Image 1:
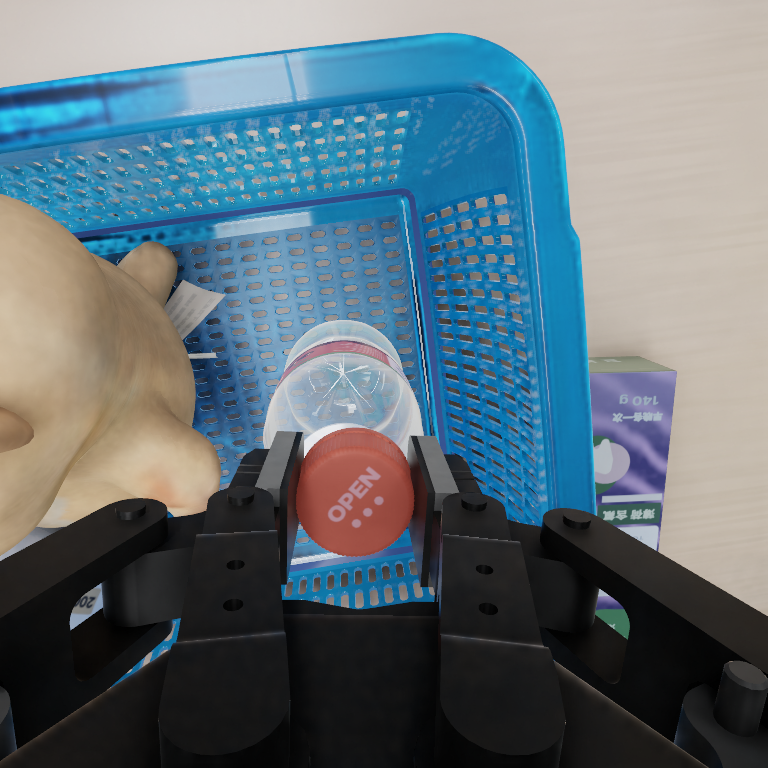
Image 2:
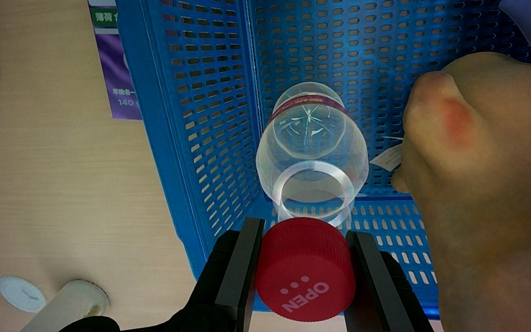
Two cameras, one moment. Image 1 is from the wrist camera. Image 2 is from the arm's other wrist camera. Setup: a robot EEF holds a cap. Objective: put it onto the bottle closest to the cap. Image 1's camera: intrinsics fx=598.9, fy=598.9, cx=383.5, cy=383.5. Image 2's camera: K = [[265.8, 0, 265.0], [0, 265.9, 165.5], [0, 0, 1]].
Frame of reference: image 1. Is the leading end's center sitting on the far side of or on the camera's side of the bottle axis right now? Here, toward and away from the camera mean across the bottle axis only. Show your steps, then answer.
Image 1: leading end at (355, 480), bottle at (344, 475)
Image 2: leading end at (303, 252), bottle at (312, 199)
Let g be the gap along the axis, d the offset away from image 1's camera, and s the offset to the right in image 1
s ≈ 2.9 mm
In image 1 it looks 1.4 mm out along the axis: 0.38 g + 0.93 d - 0.02 s = 1.4
In image 2 it looks 17.5 mm out along the axis: 0.51 g - 0.85 d - 0.12 s = 17.5
Solving: g = 22.4 mm, d = -7.6 mm
So: camera's side
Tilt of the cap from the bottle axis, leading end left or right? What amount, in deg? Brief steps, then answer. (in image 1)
Leading end at (355, 480)
10 mm back along its center line: (355, 496)
If it were straight, that would be at (356, 496)
The difference has a component of 0.7 px left
At about 4.13 px/mm, that's 0.7 / 4.13 = 0.2 mm
Its tail end leans asin(0.2 / 10) = 1° that way, so its leading end points right
So: 1° right
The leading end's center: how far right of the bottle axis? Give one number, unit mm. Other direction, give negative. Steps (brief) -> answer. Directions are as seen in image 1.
Leading end at (355, 480), bottle at (344, 475)
Gap along the axis ≈ 22.3 mm
Pushed straight on, it lands at (353, 451)
Its miss has a component of 9.8 px right
Scale that way ≈ 3.38 px/mm
Offset = 9.8 / 3.38 = 2.9 mm
So: 2.9
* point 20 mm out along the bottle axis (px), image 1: (344, 504)
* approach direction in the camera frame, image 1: [-0.07, -0.23, 0.97]
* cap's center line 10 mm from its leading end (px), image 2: (304, 277)
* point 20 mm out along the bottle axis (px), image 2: (314, 230)
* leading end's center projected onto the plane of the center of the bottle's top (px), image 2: (303, 214)
